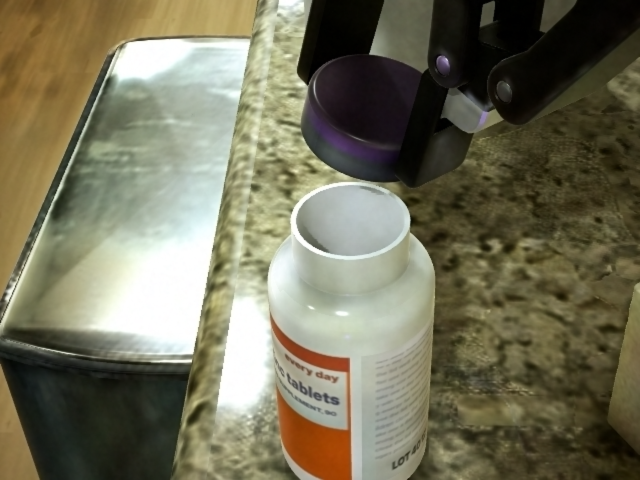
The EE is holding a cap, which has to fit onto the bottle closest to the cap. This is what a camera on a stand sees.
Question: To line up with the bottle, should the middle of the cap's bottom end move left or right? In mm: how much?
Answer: left, 5.5 mm
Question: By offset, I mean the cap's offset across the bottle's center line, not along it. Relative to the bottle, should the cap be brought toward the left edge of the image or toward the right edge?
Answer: It should be brought toward the left edge.
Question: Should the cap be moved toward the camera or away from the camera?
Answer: toward the camera
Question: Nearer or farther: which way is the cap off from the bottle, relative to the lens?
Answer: Farther
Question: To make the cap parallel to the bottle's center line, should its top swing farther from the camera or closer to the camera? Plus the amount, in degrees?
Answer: farther, 5°
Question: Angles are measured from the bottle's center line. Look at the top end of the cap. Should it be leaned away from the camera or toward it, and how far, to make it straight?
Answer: Away from the camera, 5 degrees
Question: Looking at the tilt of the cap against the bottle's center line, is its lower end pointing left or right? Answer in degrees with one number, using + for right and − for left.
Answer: -12
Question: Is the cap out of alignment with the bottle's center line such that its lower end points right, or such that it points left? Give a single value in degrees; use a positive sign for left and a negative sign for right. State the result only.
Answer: 12
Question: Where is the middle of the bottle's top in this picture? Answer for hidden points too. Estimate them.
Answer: (350, 219)
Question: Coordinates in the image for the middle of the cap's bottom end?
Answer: (369, 134)
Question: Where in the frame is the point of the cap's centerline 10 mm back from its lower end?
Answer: (377, 107)
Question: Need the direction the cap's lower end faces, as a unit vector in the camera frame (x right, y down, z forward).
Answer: [-0.18, 0.68, 0.72]
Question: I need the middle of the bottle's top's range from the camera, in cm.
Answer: 30.5 cm
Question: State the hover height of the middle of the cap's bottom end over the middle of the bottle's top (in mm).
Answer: 19.7 mm
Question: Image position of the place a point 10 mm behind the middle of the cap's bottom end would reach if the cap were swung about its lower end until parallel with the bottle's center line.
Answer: (369, 104)
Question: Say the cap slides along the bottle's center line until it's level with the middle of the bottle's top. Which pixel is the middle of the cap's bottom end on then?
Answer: (369, 189)
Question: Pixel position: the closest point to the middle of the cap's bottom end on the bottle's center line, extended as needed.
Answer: (349, 163)
